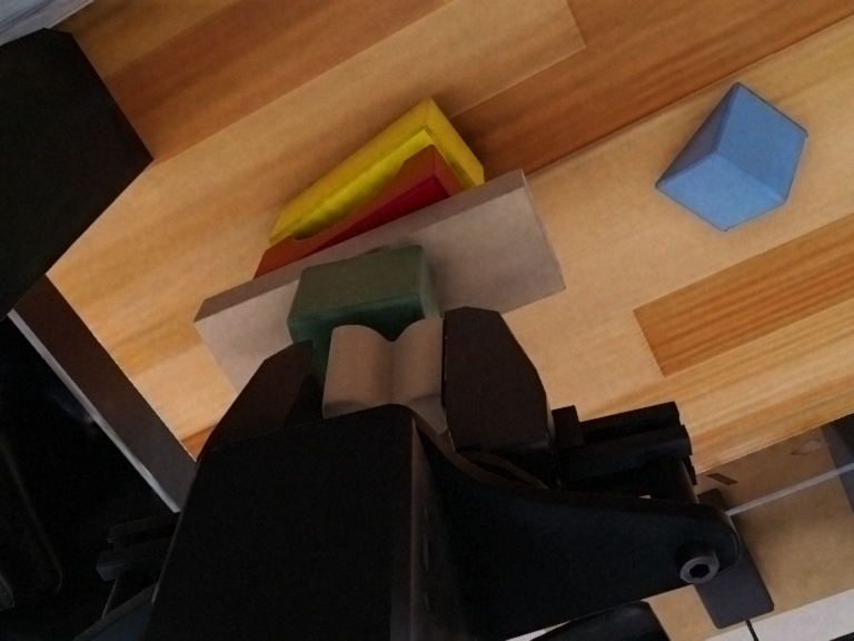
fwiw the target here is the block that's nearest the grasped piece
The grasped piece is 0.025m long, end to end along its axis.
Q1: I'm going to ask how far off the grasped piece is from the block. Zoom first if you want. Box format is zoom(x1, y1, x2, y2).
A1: zoom(170, 120, 590, 540)
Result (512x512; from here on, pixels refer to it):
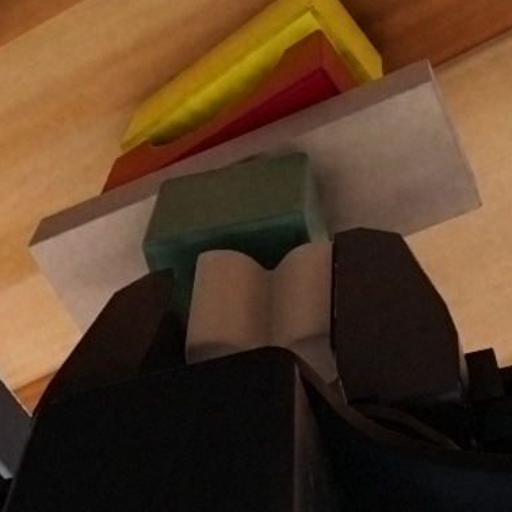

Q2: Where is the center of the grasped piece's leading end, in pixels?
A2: (274, 302)

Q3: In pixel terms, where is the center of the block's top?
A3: (238, 300)

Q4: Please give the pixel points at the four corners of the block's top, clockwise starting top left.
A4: (138, 244), (300, 213), (334, 353), (182, 379)

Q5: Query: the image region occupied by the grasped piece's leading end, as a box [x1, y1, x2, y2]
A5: [195, 237, 348, 362]

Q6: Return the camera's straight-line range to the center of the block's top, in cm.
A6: 18.6 cm

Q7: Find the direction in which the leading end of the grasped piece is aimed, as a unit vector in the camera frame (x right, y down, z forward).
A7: [-0.01, -0.55, 0.84]

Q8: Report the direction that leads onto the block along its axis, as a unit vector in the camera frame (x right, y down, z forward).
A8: [0.01, -0.46, 0.89]

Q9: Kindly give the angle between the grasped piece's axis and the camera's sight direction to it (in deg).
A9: 36

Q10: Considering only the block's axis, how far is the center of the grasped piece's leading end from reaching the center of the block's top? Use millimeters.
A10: 4.9 mm

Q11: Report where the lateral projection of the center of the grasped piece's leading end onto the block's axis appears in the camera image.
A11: (236, 314)

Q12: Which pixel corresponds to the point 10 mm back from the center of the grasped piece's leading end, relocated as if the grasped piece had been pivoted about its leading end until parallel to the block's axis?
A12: (272, 333)

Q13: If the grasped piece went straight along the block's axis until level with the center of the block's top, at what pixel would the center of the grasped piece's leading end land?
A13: (275, 288)

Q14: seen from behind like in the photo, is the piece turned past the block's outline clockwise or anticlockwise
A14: clockwise

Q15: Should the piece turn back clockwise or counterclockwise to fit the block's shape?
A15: counterclockwise

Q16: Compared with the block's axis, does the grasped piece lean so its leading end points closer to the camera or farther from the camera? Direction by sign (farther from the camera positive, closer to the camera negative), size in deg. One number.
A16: -5

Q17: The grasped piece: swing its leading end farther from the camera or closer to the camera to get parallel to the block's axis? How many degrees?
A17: 5 degrees farther

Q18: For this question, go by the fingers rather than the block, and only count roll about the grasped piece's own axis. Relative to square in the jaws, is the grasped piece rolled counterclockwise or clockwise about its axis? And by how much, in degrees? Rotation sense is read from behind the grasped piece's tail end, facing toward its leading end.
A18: 12 degrees clockwise

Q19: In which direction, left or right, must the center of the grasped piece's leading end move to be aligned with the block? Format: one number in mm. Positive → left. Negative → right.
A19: 6.3

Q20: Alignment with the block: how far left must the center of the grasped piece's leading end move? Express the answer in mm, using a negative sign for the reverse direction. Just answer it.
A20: 6.3

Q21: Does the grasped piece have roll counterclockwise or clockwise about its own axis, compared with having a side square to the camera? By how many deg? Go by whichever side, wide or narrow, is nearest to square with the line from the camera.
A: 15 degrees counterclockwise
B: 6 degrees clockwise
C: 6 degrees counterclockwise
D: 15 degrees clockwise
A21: C

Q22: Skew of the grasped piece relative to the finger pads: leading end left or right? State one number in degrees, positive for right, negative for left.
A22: 0

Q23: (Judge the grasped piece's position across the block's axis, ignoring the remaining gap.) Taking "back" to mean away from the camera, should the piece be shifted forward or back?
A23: back

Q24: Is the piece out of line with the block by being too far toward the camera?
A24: Yes

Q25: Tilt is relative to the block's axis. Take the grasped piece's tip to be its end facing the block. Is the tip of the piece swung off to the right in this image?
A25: No.

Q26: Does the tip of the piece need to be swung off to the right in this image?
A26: Yes.

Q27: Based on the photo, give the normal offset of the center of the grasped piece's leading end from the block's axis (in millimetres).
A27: 7.1
